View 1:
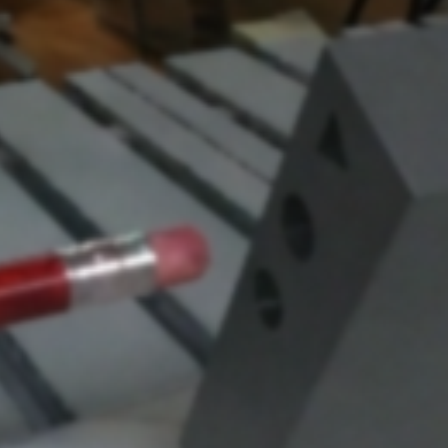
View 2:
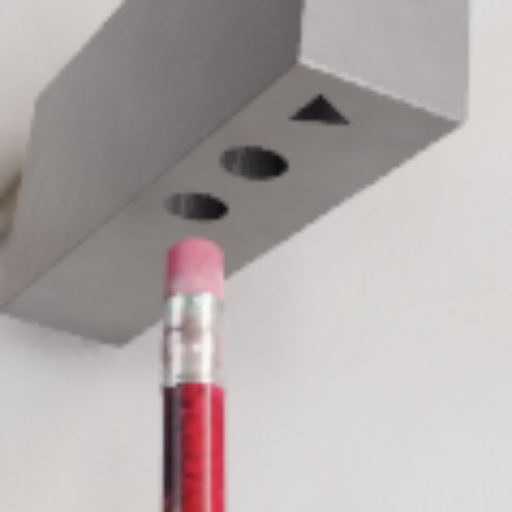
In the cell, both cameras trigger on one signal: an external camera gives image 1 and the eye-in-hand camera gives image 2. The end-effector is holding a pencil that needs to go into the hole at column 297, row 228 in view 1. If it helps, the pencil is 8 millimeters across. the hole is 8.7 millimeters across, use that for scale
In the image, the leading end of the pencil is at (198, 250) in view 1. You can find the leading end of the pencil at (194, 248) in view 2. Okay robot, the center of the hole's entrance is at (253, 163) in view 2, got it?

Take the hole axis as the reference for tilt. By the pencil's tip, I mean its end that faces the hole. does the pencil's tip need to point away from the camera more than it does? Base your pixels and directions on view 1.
no
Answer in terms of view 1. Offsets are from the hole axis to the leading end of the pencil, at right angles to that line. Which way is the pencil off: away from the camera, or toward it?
away
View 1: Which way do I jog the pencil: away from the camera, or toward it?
toward
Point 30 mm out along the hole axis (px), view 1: (67, 275)
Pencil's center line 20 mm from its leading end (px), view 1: (52, 283)
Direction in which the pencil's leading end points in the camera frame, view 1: [0.84, -0.21, 0.50]
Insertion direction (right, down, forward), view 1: [0.90, -0.21, 0.39]
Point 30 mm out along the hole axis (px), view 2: (229, 388)
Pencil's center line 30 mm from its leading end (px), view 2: (193, 480)
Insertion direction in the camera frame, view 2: [0.11, -0.88, 0.46]
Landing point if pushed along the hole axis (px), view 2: (203, 172)
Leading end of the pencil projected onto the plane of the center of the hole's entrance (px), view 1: (273, 235)
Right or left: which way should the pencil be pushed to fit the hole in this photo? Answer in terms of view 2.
It should be pushed to the right.
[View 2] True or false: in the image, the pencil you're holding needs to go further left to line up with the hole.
False
